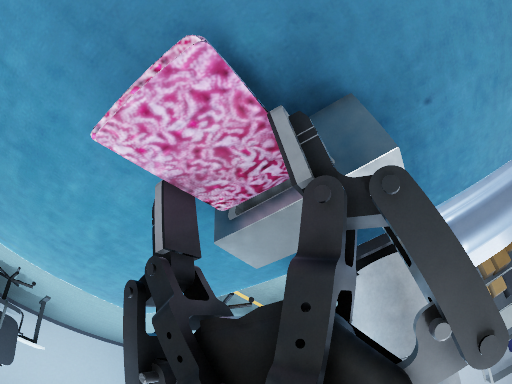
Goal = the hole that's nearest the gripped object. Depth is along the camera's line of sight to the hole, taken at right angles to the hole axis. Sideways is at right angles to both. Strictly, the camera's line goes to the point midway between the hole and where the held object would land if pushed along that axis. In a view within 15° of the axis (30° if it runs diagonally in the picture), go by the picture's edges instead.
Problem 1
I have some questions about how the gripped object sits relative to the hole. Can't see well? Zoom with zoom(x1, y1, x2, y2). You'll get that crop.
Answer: zoom(110, 0, 410, 300)
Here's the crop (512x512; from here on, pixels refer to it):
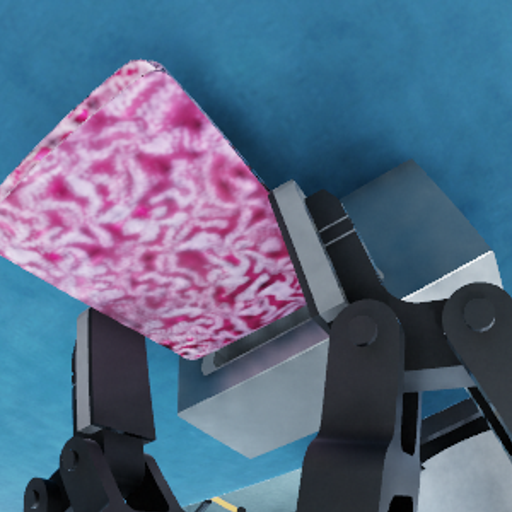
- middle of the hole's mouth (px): (284, 321)
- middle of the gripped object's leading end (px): (260, 320)
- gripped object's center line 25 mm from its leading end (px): (218, 286)
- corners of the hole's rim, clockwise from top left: (212, 351), (360, 269), (368, 286), (213, 369)
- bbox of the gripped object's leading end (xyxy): [193, 274, 338, 361]
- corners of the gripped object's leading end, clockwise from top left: (193, 346), (332, 274), (338, 289), (196, 361)
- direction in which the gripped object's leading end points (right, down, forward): [0.51, 0.37, 0.78]
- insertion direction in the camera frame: [0.57, 0.54, 0.62]
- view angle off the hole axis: 49.1°
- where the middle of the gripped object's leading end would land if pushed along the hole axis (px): (273, 332)
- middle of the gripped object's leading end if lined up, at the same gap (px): (272, 308)

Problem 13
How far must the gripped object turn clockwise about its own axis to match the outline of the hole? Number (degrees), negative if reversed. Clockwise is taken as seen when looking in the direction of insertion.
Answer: -0.9

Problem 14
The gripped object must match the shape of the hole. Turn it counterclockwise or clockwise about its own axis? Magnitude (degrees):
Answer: counterclockwise, 0.9°

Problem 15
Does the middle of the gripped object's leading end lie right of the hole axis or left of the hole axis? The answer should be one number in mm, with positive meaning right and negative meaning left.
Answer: -5.4

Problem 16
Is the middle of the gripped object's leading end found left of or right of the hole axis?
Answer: left

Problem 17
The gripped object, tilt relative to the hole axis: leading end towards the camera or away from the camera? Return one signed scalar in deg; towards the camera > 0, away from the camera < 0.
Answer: -13.5
